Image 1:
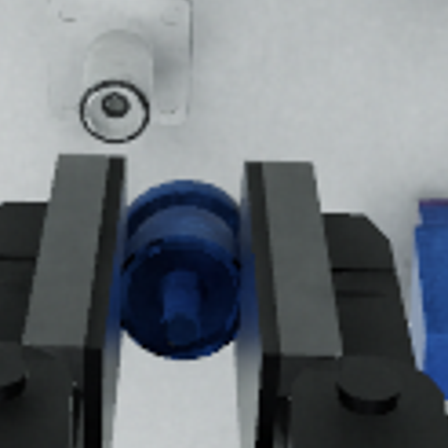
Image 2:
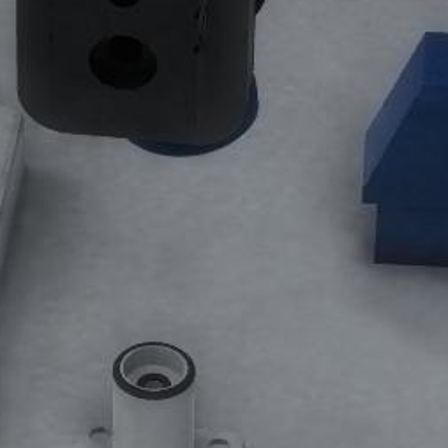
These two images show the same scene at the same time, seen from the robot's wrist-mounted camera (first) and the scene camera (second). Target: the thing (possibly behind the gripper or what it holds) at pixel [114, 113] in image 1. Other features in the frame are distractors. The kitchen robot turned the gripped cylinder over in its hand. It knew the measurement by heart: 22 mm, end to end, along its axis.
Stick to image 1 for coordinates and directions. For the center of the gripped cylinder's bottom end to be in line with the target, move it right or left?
left

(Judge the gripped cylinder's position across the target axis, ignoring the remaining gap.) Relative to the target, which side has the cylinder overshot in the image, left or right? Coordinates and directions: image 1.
Right

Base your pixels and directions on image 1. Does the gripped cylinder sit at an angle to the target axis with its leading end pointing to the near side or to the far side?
far side

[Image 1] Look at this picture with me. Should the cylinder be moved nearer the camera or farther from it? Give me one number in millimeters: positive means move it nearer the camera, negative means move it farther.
+1.6 mm
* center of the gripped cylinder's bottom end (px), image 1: (183, 240)
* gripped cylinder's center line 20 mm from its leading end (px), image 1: (182, 321)
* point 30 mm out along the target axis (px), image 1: (102, 242)
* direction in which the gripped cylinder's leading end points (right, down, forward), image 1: [0.01, -0.35, 0.94]
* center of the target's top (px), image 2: (153, 367)
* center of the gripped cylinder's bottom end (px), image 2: (187, 114)
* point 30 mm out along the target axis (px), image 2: (159, 133)
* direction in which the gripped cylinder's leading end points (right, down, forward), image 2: [0.12, 0.77, 0.62]
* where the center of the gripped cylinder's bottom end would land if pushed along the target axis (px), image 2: (181, 315)
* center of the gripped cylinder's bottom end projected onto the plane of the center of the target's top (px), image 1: (185, 129)

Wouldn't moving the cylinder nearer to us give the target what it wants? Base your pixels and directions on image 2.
Yes

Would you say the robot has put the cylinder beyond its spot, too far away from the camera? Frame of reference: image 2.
Yes
